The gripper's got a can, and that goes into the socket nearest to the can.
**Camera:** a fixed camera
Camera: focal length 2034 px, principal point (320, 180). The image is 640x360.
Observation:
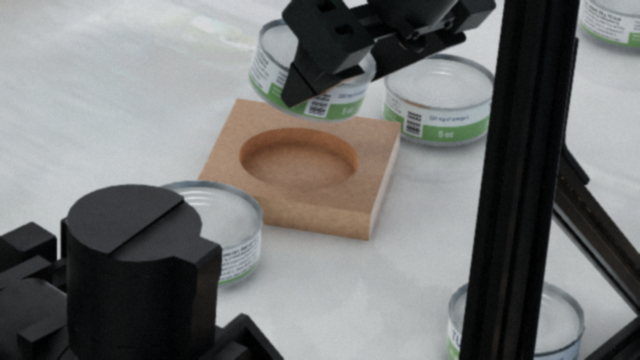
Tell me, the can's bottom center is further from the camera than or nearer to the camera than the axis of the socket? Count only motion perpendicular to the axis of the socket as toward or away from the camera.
Further

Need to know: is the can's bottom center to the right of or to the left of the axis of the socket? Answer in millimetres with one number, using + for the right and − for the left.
0.1

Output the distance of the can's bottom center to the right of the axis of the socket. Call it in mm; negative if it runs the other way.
0.1

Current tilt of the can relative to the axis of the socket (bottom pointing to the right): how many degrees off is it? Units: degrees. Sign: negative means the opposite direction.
-14

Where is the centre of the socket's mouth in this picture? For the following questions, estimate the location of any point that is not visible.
(298, 157)

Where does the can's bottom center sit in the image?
(303, 92)

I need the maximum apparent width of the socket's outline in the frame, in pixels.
119 px

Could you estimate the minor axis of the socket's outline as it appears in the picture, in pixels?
61 px

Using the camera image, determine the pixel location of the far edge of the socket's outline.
(300, 127)

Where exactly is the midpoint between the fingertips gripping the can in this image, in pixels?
(326, 91)

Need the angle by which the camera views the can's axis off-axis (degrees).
62°

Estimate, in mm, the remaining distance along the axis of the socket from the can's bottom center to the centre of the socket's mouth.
43.9 mm

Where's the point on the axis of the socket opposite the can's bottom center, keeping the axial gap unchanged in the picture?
(302, 103)

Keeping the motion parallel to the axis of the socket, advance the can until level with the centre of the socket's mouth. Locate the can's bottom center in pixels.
(299, 146)
